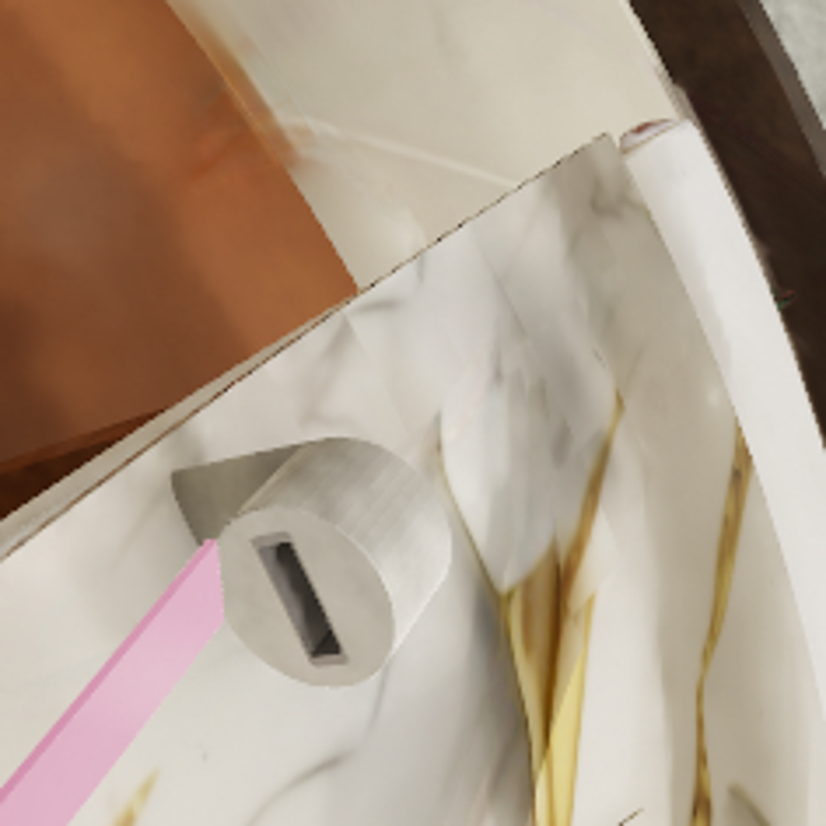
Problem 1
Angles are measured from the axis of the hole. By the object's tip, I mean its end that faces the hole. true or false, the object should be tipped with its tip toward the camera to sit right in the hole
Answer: true
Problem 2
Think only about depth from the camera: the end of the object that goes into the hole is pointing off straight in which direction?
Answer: Away from the camera
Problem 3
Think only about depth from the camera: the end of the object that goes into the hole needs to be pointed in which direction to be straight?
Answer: Toward the camera
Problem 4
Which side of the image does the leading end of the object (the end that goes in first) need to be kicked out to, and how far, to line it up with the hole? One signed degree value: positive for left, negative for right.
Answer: -3°
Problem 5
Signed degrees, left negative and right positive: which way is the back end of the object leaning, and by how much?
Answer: +3°
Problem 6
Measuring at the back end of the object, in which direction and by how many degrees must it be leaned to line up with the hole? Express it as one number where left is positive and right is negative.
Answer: +3°
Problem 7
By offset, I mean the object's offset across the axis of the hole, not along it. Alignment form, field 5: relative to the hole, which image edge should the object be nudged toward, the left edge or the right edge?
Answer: Right edge
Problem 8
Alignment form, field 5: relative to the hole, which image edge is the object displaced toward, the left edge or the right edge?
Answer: Left edge
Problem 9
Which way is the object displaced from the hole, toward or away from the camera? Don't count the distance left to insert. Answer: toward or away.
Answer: away
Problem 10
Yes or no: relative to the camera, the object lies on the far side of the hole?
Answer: Yes
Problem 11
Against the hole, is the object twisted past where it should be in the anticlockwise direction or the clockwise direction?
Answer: clockwise
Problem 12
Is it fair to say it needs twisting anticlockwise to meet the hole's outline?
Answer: Yes
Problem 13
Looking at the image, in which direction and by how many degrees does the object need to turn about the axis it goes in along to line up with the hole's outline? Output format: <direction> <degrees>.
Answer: counterclockwise 26
